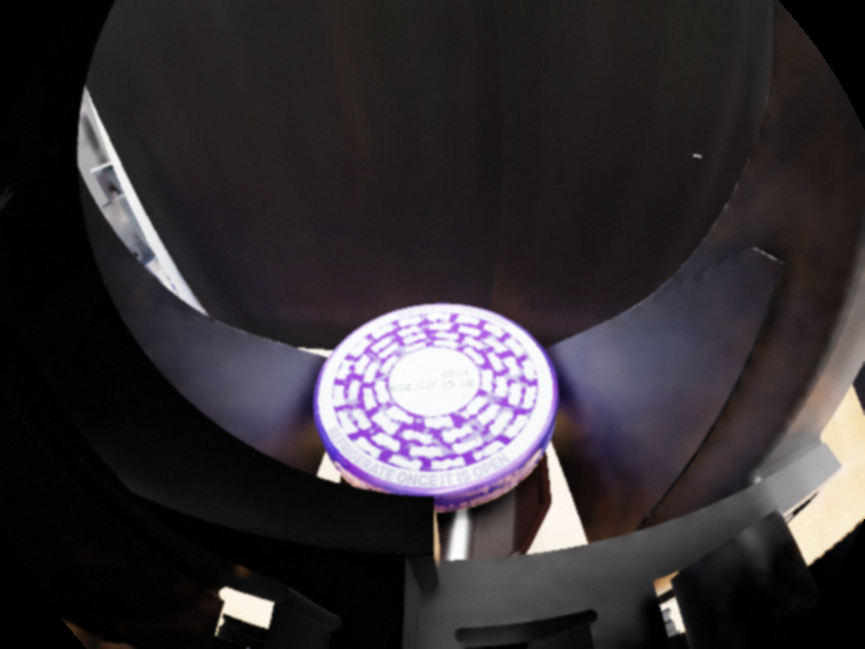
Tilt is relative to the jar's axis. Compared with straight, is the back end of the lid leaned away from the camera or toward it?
Away from the camera

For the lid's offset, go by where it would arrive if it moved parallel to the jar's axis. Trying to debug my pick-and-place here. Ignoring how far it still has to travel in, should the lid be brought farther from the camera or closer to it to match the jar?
Closer
